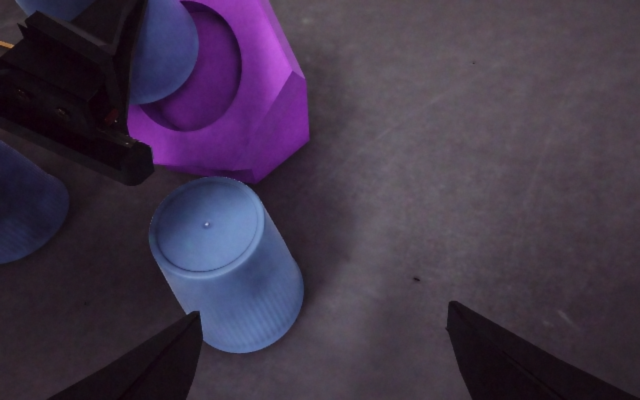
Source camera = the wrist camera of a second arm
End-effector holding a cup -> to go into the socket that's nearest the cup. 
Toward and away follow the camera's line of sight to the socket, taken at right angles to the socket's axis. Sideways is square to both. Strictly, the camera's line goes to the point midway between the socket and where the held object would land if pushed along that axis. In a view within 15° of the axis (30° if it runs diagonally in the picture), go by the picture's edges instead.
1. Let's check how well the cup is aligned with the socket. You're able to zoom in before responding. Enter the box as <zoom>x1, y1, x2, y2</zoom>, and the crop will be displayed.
<zoom>30, 0, 360, 330</zoom>
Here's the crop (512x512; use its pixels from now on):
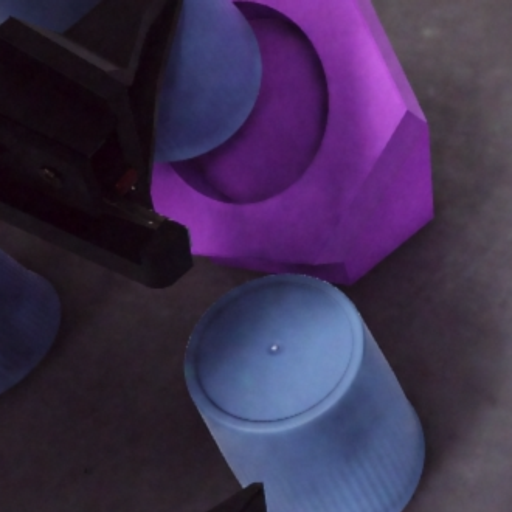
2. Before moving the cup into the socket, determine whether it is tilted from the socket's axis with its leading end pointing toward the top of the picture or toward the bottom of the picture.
down
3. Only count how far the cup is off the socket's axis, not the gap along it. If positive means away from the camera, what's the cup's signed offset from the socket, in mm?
+27.0 mm
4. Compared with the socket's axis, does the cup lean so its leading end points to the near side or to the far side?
far side
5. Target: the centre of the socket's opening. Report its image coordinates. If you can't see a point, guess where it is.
[237, 104]
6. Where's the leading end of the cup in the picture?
[162, 68]
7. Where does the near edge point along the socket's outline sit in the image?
[323, 137]
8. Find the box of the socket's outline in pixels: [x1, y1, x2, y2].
[151, 0, 328, 204]
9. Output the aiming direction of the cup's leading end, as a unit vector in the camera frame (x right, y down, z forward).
[-0.10, 0.10, 0.99]
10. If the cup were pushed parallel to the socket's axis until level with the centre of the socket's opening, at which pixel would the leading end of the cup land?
[189, 79]
